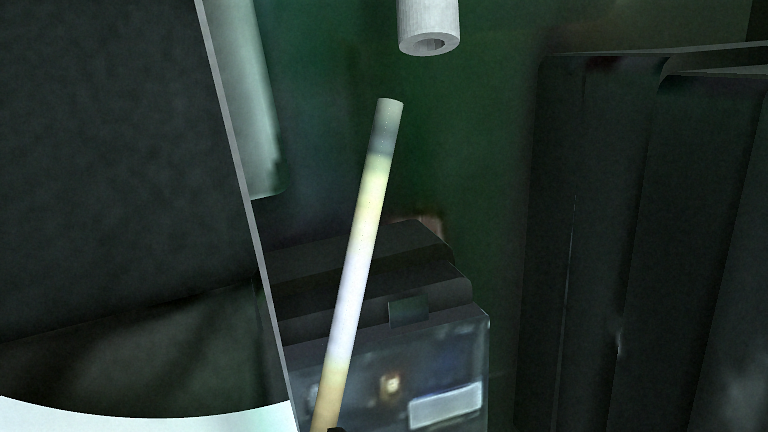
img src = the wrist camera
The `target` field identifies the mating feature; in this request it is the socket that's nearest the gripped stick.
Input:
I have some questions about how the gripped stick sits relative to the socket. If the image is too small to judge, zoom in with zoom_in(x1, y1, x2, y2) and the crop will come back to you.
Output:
zoom_in(250, 0, 530, 280)
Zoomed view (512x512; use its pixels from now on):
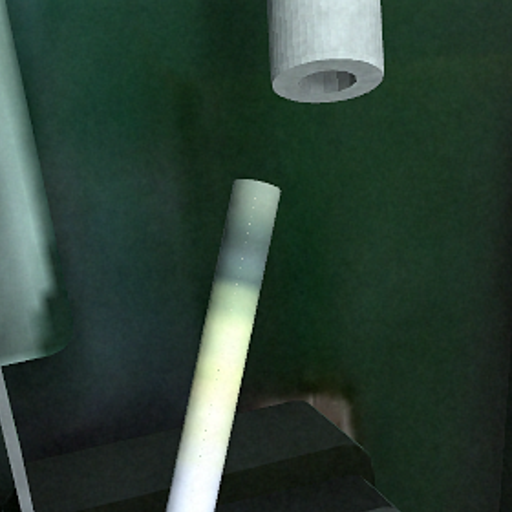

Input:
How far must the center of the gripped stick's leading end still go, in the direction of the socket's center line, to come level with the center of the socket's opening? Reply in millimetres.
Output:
9 mm

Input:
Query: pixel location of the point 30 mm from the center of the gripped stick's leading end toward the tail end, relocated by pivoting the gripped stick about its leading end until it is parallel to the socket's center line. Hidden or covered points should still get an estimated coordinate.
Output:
(271, 485)

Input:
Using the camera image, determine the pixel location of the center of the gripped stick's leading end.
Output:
(257, 185)

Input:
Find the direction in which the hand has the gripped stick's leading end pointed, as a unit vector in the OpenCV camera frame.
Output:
[0.20, -0.98, -0.03]

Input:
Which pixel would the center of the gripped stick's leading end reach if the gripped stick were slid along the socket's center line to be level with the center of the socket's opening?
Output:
(253, 98)

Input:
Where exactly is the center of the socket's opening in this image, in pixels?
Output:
(327, 82)

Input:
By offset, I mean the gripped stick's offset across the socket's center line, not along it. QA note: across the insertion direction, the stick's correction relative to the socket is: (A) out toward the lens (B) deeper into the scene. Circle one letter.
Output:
A

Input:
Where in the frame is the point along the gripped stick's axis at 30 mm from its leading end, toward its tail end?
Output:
(196, 477)
